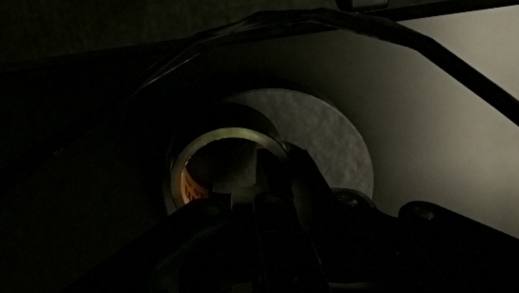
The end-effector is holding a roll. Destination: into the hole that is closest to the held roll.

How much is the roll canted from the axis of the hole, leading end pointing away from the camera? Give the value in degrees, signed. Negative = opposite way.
-1
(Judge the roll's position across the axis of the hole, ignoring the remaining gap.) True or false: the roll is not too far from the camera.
True
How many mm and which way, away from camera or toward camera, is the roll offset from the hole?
21.4 mm toward the camera.
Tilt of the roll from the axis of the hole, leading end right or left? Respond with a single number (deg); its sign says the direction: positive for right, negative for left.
0
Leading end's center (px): [226, 153]
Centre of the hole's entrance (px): [267, 189]
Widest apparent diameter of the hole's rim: 110 px
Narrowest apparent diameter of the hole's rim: 97 px
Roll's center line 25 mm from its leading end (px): [230, 183]
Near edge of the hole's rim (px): [256, 140]
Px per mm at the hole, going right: 2.3
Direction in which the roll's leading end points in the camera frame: [0.04, -0.28, 0.96]
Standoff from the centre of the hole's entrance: 1.5 mm
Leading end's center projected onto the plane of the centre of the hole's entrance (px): [226, 152]
